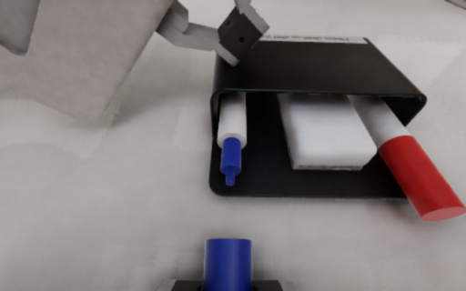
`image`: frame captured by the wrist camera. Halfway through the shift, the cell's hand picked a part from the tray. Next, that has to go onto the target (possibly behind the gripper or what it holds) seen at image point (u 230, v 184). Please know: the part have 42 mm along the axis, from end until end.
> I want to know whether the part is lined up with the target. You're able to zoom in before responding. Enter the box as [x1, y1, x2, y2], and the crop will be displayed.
[140, 111, 320, 291]
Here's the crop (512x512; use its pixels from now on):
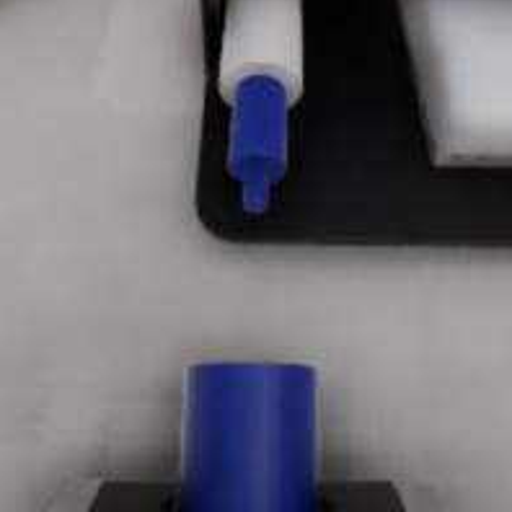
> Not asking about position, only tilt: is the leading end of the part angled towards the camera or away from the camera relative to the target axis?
Towards
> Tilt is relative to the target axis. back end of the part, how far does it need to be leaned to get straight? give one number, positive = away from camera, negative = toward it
-10°
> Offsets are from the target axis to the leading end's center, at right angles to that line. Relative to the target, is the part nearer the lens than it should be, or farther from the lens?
Nearer
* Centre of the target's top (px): (255, 209)
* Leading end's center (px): (251, 369)
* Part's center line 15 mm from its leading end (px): (249, 495)
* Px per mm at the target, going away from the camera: 2.8
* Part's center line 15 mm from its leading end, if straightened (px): (248, 495)
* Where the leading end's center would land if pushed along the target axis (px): (255, 203)
